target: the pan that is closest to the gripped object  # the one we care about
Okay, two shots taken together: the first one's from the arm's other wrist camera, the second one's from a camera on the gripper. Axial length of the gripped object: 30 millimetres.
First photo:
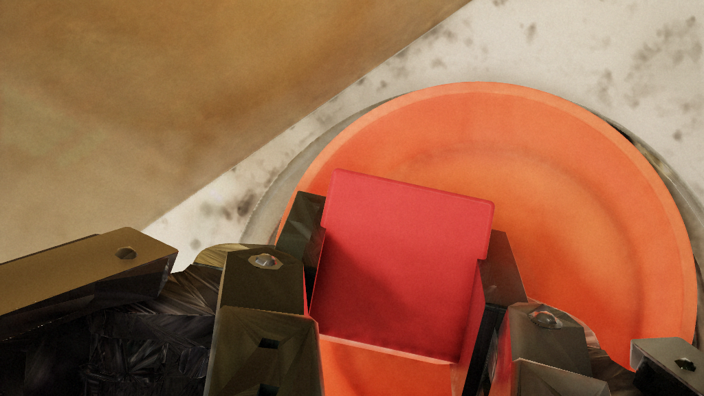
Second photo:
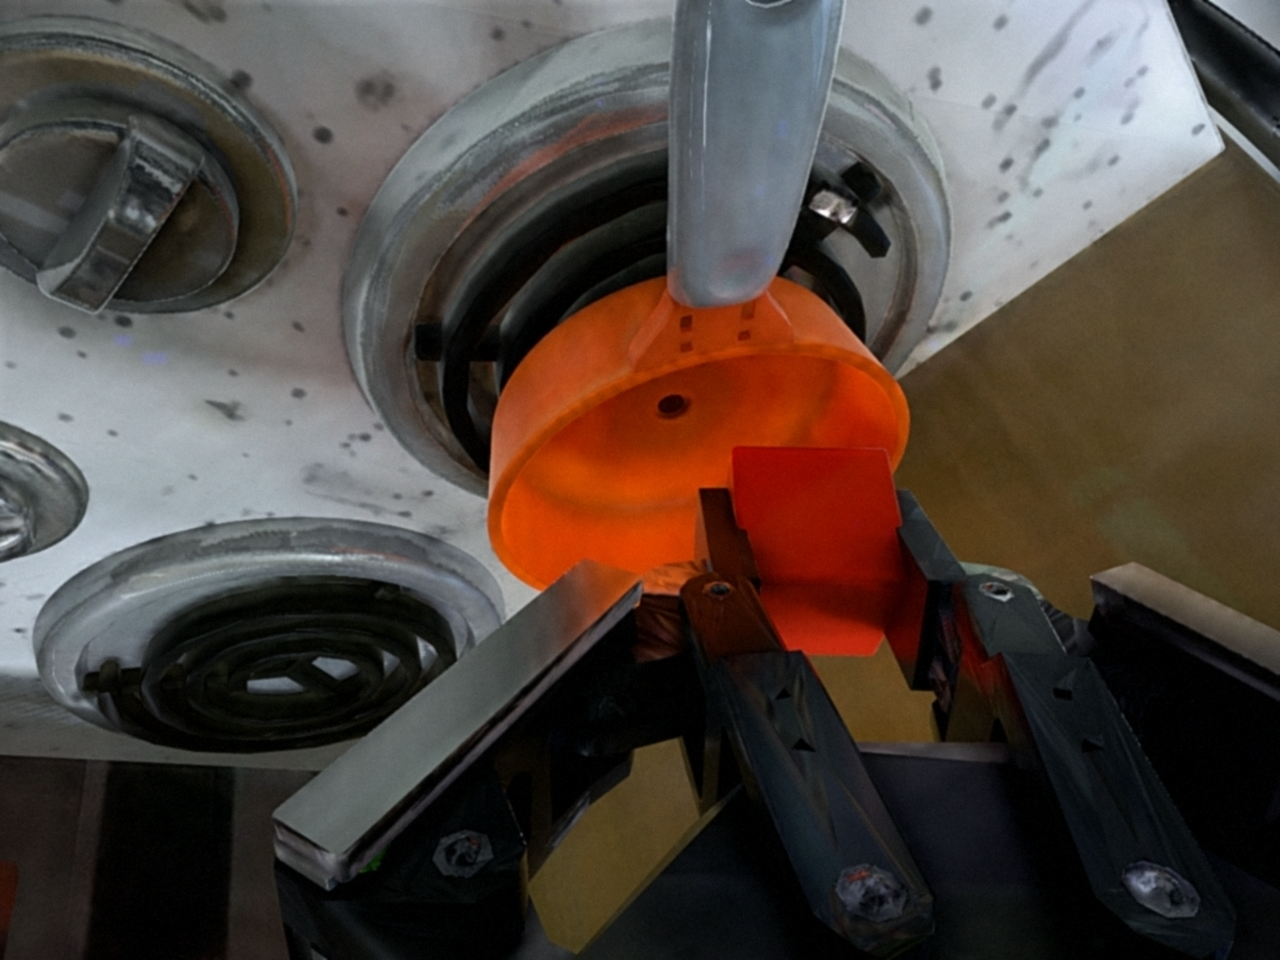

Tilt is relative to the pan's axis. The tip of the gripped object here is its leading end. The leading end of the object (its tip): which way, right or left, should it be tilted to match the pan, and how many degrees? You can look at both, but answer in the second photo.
Left, 12.9°
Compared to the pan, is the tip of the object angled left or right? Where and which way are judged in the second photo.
Right.
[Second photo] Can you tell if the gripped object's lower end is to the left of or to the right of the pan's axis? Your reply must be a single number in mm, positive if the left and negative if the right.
-18
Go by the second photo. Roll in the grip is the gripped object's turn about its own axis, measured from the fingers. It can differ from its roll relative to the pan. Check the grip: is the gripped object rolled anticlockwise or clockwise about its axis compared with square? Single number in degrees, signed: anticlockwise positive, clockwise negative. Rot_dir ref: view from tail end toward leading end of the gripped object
-0.5
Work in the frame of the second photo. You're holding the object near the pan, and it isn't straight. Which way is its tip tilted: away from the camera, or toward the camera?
away
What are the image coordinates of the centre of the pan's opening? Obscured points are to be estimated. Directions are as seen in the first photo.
(472, 277)
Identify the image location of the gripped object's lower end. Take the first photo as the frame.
(383, 280)
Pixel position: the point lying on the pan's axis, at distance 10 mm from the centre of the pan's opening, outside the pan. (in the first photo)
(470, 269)
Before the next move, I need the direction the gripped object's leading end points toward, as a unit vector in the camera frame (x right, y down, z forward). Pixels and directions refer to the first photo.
[-0.05, 0.20, 0.98]
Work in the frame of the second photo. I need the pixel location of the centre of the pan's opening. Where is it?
(704, 494)
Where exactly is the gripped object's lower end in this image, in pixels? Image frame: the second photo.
(796, 489)
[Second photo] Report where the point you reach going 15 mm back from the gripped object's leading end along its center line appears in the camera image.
(804, 552)
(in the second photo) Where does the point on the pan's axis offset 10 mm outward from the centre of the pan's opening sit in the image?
(717, 535)
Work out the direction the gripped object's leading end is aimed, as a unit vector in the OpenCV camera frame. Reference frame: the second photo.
[0.01, -0.81, 0.59]
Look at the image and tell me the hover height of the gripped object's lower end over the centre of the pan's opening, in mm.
6
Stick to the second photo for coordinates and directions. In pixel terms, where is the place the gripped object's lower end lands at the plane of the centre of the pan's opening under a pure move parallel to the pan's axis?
(787, 466)
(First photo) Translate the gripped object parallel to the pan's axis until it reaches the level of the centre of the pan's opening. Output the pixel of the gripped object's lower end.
(387, 284)
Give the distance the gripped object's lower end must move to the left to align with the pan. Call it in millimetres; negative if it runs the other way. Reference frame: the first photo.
-18
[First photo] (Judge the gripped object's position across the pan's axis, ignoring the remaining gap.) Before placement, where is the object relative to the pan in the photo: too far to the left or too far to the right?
It's too far to the left.
